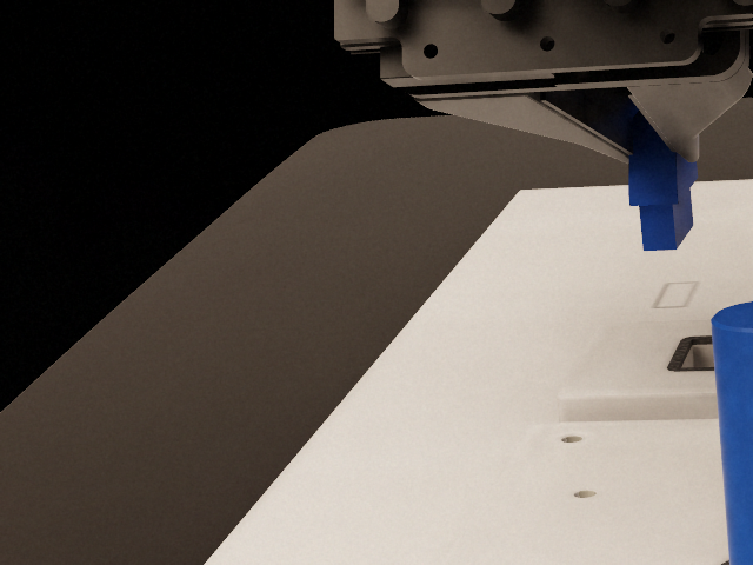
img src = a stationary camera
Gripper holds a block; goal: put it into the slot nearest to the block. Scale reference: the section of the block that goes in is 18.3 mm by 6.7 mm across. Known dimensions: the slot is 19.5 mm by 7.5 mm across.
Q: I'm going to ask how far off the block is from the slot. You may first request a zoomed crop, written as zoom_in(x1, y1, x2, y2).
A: zoom_in(403, 70, 753, 420)
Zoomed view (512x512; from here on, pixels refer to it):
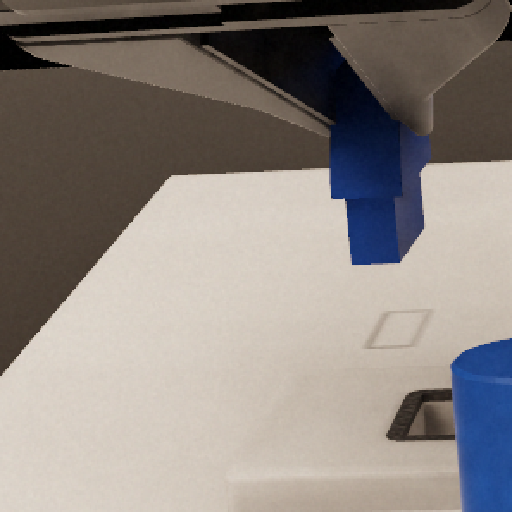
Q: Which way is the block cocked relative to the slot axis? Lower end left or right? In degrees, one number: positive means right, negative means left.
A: 1
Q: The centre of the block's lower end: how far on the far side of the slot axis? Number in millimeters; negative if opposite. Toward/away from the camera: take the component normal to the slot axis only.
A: 8
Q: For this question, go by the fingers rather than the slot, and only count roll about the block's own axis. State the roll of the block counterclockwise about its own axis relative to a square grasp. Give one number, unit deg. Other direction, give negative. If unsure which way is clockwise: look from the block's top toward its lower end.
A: -1
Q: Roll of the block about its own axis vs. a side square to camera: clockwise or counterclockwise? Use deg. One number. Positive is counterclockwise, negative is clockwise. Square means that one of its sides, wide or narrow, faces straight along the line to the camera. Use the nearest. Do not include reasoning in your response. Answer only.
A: -13
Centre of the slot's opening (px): [439, 413]
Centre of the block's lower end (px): [388, 245]
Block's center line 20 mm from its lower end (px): [375, 103]
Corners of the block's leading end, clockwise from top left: [377, 229], [425, 227], [399, 263], [351, 265]
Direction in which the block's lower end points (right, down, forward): [0.12, 0.96, 0.26]
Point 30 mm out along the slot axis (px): [422, 199]
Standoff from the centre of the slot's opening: 22 mm
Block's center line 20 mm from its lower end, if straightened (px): [377, 102]
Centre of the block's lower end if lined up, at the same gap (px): [427, 258]
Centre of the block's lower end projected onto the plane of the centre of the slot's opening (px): [400, 399]
